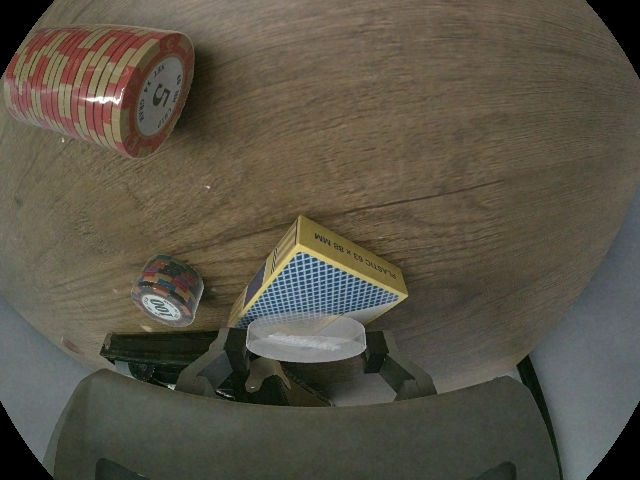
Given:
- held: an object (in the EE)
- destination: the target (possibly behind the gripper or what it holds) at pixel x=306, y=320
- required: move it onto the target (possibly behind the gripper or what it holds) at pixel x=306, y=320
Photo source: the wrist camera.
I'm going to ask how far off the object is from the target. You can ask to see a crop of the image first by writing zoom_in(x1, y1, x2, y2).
zoom_in(130, 120, 430, 420)
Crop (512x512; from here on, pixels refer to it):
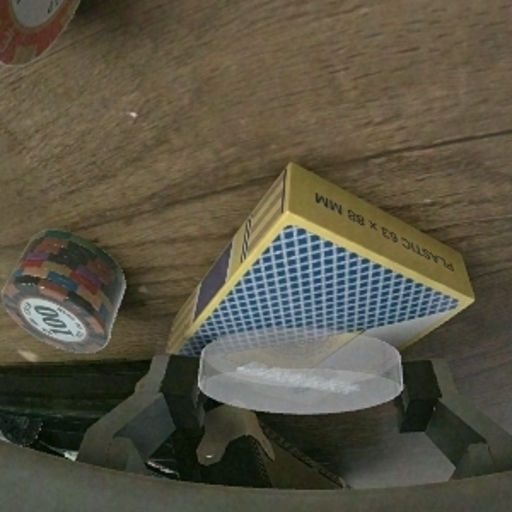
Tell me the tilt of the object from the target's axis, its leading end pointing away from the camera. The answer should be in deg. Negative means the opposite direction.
-10
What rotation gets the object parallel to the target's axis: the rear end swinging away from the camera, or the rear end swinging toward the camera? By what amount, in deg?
Toward, 10 degrees
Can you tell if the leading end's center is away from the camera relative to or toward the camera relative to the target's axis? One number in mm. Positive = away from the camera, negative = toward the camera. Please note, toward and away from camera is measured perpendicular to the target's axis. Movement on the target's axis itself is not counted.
-0.8
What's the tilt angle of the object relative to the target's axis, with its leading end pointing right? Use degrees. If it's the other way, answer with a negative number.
0
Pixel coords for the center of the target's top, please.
[301, 342]
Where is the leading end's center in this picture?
[300, 363]
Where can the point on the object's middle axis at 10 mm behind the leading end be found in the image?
[300, 395]
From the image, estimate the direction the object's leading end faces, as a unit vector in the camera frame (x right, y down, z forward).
[-0.01, -0.78, 0.63]
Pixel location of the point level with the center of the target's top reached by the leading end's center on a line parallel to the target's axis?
[301, 340]
